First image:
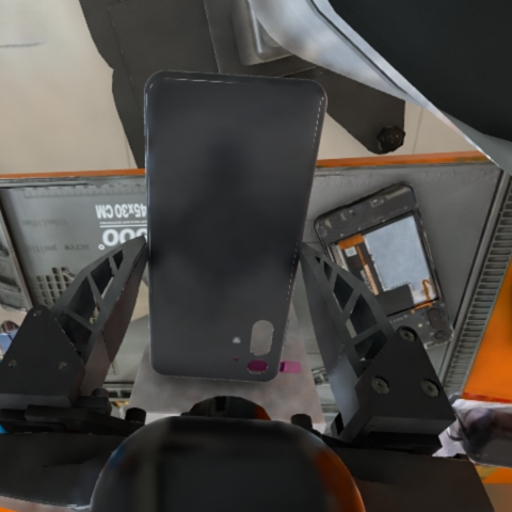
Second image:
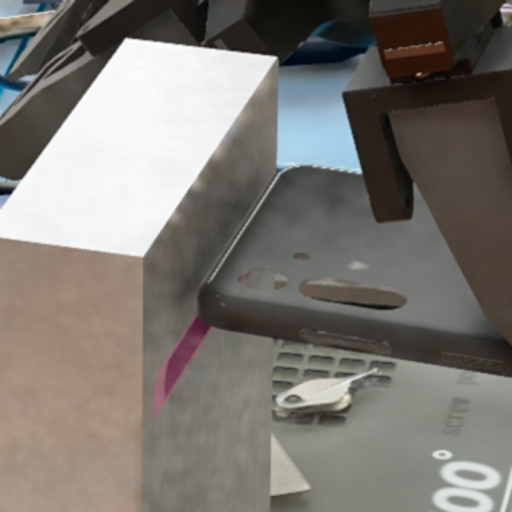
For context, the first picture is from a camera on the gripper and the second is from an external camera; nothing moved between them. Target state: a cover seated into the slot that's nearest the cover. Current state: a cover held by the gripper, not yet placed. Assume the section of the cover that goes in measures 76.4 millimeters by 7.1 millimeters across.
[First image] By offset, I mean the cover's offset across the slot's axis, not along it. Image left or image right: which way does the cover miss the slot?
Image left
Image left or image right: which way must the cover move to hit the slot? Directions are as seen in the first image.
Image right
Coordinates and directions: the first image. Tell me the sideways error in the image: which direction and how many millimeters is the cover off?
Left, 7.0 mm
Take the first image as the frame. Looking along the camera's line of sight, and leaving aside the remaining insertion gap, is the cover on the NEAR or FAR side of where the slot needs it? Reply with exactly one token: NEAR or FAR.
NEAR
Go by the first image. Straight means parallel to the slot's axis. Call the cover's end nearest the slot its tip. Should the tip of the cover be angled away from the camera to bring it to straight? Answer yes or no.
yes
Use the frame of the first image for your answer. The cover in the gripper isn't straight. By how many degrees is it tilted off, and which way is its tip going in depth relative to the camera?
2°, tip toward the camera
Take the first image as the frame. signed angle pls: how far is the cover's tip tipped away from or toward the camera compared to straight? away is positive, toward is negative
-2°
